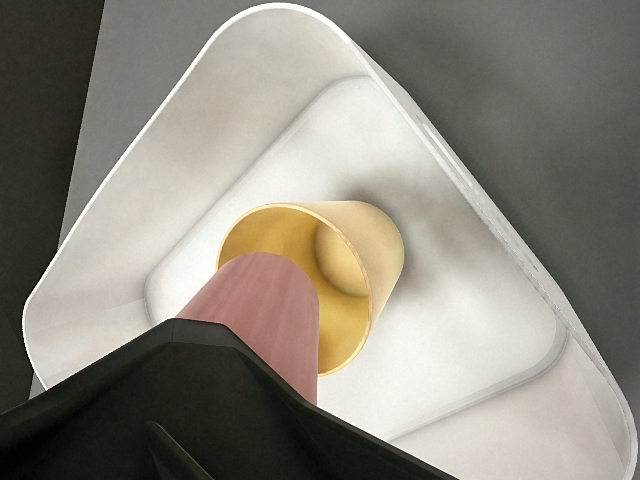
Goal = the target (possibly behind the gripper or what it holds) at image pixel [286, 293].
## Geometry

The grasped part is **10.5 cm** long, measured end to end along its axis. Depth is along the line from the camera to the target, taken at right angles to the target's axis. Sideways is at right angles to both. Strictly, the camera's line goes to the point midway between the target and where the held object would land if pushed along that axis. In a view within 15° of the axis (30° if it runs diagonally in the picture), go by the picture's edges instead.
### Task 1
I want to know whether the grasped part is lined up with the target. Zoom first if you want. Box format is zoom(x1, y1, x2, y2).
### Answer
zoom(110, 130, 430, 450)
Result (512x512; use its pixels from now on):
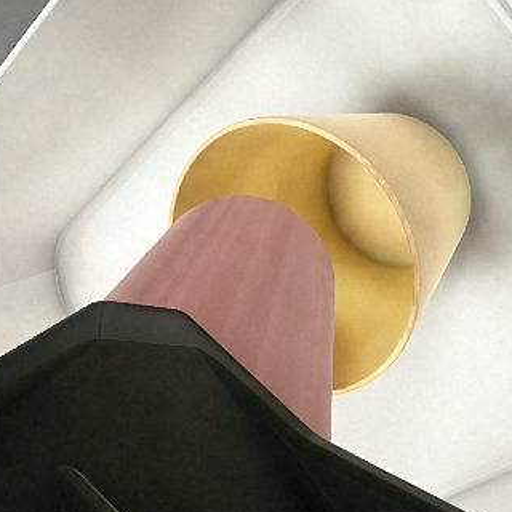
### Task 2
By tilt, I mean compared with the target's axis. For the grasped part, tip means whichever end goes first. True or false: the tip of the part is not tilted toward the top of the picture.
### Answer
False
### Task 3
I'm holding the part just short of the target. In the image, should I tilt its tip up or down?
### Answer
Down
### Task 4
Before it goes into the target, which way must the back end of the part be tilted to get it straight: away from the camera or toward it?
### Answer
The back end must be tilted 24° away from the camera.
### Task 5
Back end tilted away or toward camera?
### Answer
toward
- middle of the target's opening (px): [281, 262]
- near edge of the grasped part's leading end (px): [315, 229]
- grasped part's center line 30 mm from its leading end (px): [222, 336]
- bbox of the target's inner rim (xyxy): [171, 124, 412, 391]
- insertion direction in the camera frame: [0.46, -0.22, 0.86]
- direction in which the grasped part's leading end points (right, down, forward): [0.01, -0.19, 0.98]
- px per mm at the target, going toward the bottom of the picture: 3.8
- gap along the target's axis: 17 mm
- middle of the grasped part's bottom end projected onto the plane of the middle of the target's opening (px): [281, 260]
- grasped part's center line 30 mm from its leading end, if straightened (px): [158, 336]
